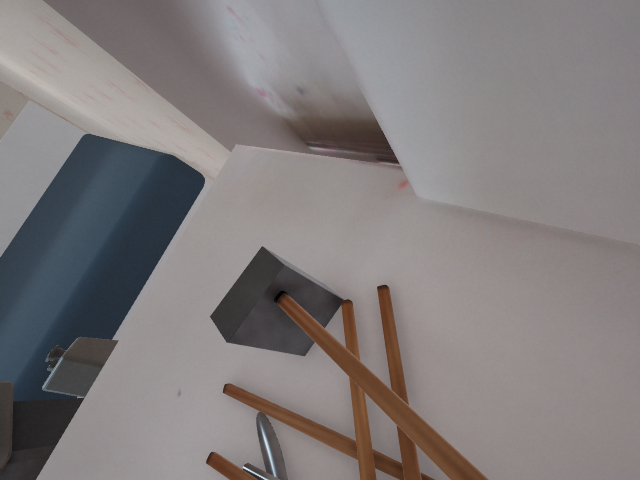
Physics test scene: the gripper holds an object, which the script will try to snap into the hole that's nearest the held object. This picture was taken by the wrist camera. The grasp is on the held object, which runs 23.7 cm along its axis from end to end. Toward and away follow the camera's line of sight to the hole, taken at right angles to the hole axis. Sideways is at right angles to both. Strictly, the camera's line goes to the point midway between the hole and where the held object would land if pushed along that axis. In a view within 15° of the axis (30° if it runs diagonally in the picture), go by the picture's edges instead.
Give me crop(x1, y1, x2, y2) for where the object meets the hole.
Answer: crop(240, 260, 340, 360)
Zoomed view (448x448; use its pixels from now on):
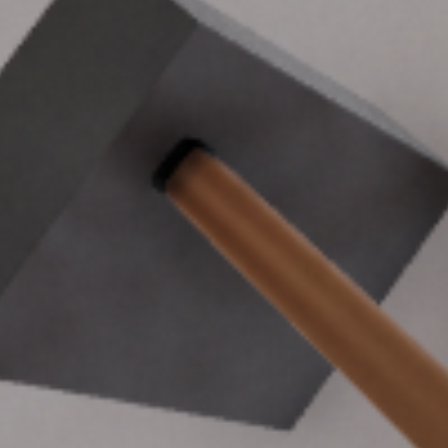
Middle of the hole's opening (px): (183, 168)
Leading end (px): (191, 175)
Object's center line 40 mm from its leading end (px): (387, 364)
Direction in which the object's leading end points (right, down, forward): [-0.63, -0.37, 0.69]
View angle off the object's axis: 48°
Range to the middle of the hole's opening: 16.7 cm
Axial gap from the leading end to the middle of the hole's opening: 1 mm
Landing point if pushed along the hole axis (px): (186, 170)
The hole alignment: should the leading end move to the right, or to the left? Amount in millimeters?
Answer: 0 mm
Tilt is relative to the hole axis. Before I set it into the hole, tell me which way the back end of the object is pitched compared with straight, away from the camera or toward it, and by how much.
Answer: Toward the camera by 4°
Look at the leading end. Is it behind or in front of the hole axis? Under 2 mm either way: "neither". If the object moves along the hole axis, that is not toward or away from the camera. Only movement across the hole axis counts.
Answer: neither
